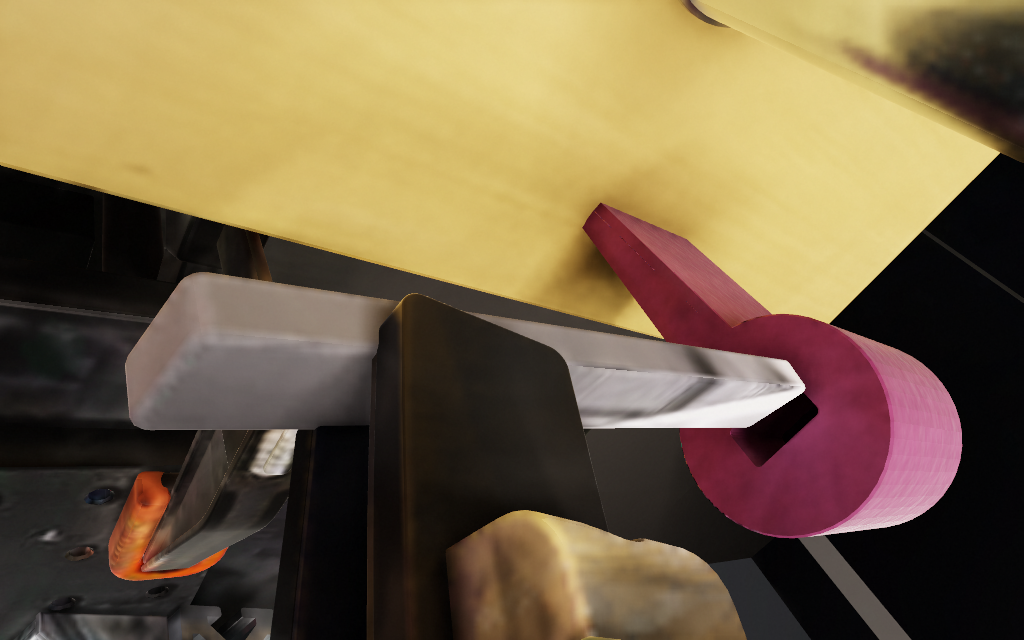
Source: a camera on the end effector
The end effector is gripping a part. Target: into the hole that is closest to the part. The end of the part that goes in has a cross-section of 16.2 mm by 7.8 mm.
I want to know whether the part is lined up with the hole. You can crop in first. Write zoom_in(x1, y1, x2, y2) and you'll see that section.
zoom_in(600, 220, 930, 550)
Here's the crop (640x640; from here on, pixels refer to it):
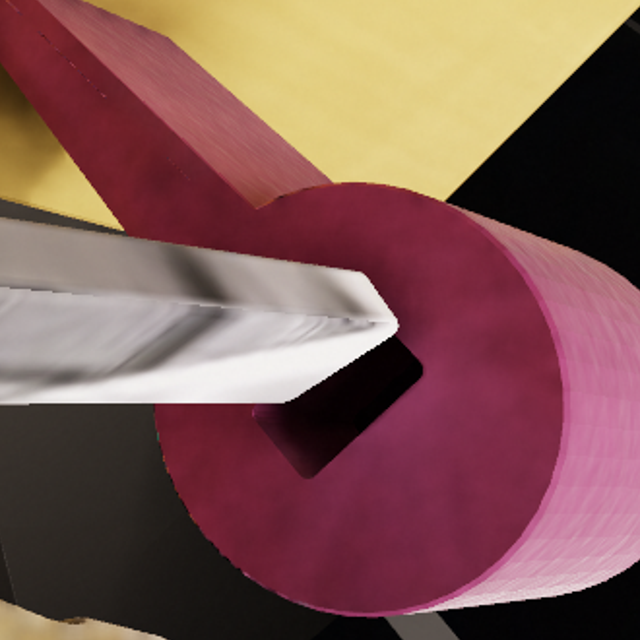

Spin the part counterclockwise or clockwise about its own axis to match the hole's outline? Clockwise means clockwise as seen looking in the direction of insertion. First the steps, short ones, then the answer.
Across its leading end, its midline runs from [310, 308] to [349, 366]
Matched to the hole, that would run from [306, 312] to [353, 362]
So it's rolled about 10° clockwise
=> counterclockwise

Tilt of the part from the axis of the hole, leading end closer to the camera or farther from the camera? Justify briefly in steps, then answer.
Leading end at [329, 337]
50 mm back along its center line: [74, 317]
If it were straight, that would be at [54, 287]
The difference has a component of 22.7 px closer to the camera
At about 9.24 px/mm, that's 22.7 / 9.24 = 2.5 mm
Its back end leans asin(2.5 / 50) = 3° that way, so its leading end points farther from the camera
=> farther

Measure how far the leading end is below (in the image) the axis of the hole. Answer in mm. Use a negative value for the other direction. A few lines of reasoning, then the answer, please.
Leading end at [329, 337], hole at [333, 392]
Gap along the axis ≈ 2.5 mm
Pushed straight in, it lands at [340, 339]
Its miss has a component of 53.4 px up in the image
Scale that way ≈ 8.77 px/mm
Offset = 53.4 / 8.77 = 6.1 mm
=> -6.1

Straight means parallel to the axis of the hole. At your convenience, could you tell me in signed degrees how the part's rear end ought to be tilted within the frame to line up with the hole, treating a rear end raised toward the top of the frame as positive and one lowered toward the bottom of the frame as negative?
+3°

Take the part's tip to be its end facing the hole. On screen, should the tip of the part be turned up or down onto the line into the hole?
down
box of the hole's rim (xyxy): [248, 299, 428, 483]
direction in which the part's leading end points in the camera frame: [0.71, 0.11, 0.69]
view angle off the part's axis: 24 degrees
